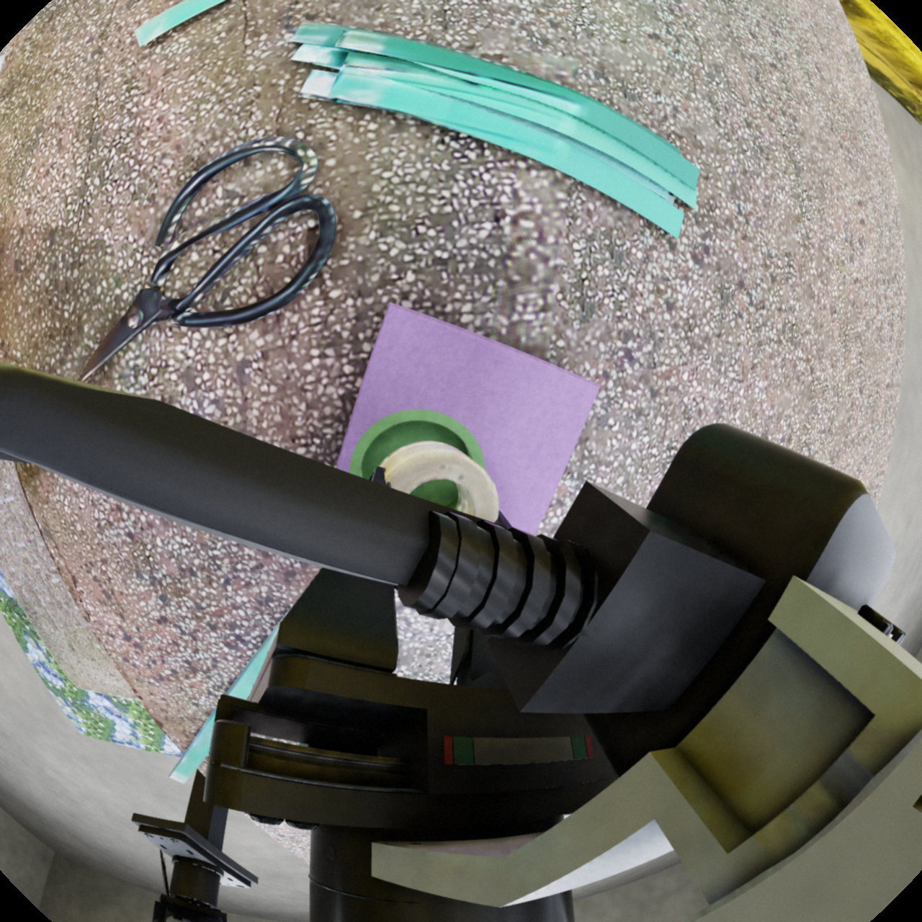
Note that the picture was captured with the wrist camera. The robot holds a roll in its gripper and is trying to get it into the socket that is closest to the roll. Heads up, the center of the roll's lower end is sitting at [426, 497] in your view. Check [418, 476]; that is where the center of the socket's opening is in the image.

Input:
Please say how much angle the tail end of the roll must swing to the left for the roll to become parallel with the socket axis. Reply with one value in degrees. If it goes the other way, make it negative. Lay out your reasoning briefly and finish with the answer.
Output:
Leading end at [426, 497]
10 mm back along its center line: [432, 507]
If it were straight, that would be at [429, 509]
The difference has a component of 4.1 px to the right
At about 2.97 px/mm, that's 4.1 / 2.97 = 1.4 mm
Its tail end leans asin(1.4 / 10) = 8° that way, so its leading end points to the left
=> 8

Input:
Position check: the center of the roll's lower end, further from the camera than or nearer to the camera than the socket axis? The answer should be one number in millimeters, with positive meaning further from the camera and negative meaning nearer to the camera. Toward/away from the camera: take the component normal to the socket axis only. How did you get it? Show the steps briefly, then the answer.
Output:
Leading end at [426, 497], socket at [418, 476]
Gap along the axis ≈ 13.8 mm
Pushed straight in, it lands at [422, 483]
Its miss has a component of 7.6 px further from the camera
Scale that way ≈ 2.4 px/mm
Offset = 7.6 / 2.4 = 3.2 mm
=> 3.2
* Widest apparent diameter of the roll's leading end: 115 px
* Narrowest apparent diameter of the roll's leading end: 107 px
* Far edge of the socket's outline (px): [430, 526]
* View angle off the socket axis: 21°
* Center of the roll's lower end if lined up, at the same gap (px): [421, 490]
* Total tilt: 8°
